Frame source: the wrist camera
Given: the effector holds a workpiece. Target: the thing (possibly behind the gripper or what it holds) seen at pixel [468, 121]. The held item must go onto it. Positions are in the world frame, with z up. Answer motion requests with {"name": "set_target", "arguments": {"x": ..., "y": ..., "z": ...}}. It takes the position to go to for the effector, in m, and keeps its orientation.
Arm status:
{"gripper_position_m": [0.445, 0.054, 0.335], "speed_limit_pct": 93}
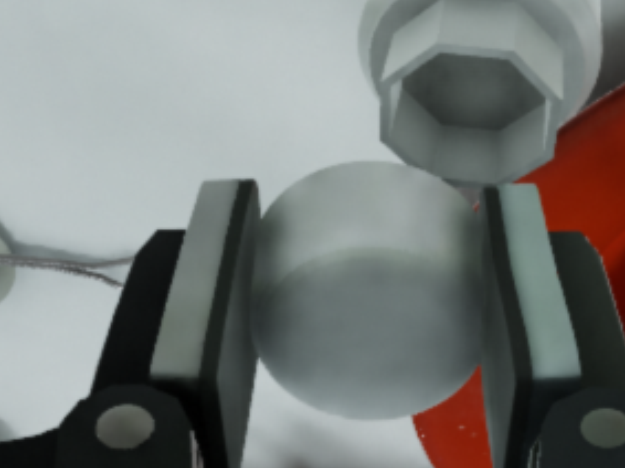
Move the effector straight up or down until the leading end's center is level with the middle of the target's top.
{"name": "set_target", "arguments": {"x": 0.445, "y": 0.054, "z": 0.318}}
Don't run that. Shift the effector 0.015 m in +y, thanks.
{"name": "set_target", "arguments": {"x": 0.445, "y": 0.069, "z": 0.335}}
